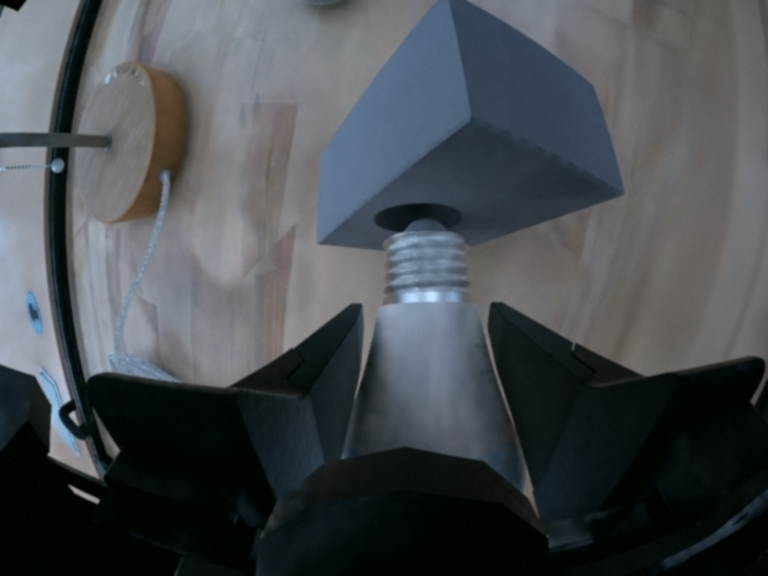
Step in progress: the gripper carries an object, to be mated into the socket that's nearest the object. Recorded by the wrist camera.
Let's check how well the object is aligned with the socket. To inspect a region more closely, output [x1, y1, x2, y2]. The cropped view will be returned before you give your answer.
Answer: [200, 160, 590, 550]
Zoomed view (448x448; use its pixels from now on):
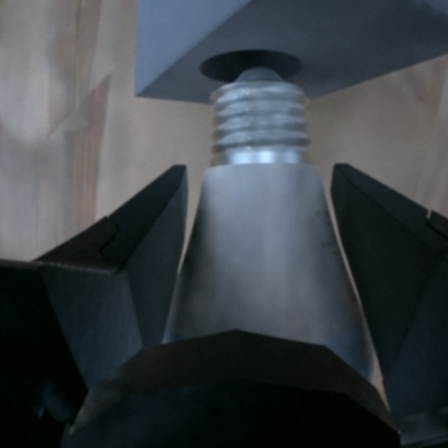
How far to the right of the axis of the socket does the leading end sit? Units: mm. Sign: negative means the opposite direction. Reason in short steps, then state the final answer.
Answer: Leading end at (258, 69), socket at (250, 68)
Gap along the axis ≈ 0.2 mm
Pushed straight in, it lands at (258, 68)
Its miss has a component of 7.3 px to the right
Scale that way ≈ 3.65 px/mm
Offset = 7.3 / 3.65 = 2.0 mm
Answer: 2.0
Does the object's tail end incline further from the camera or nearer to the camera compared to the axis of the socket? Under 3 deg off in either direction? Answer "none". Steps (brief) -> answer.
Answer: If it were straight, the object would be seen about 71° from end-on
It's seen about 70° from end-on
Its tail end leans 71 - 70 = 1° nearer to the camera, so its leading end points further from the camera
Answer: none
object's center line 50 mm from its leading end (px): (262, 256)
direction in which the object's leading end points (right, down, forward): [-0.01, -0.99, 0.16]
